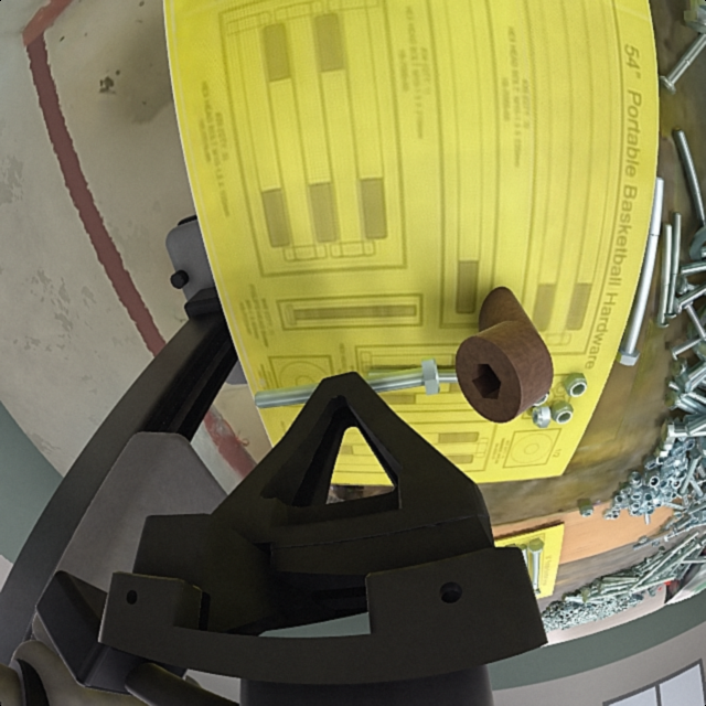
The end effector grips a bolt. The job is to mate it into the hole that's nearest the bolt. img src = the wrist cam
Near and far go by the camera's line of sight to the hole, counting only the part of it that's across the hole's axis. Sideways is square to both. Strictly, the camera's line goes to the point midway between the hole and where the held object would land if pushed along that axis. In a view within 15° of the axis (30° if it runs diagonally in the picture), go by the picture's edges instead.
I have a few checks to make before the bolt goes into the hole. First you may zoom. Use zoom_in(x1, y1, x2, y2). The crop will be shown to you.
zoom_in(340, 240, 550, 450)
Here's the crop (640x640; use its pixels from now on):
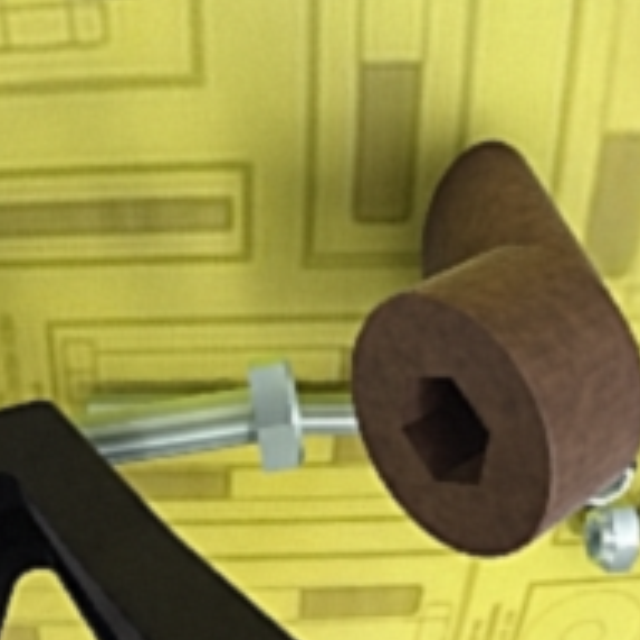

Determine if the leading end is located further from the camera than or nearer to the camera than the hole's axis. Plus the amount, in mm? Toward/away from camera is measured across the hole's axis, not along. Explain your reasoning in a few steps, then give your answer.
Leading end at [297, 408], hole at [443, 430]
Gap along the axis ≈ 13.1 mm
Pushed straight in, it lands at [373, 370]
Its miss has a component of 35.4 px further from the camera
Scale that way ≈ 4.75 px/mm
Offset = 35.4 / 4.75 = 7.5 mm
Final answer: further, 7.5 mm

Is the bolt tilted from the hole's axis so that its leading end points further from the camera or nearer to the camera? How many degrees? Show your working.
If it were straight, the bolt would be seen about 58° from end-on
It's seen about 89° from end-on
Its rear end leans 89 - 58 = 31° further from the camera, so its leading end points nearer to the camera
Final answer: nearer, 31°

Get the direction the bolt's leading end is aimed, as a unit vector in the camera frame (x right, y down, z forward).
[0.96, -0.16, -0.21]

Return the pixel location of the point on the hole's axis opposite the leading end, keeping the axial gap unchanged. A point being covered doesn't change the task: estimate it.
[366, 473]

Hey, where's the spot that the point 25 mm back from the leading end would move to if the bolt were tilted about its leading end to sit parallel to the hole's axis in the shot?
[127, 488]
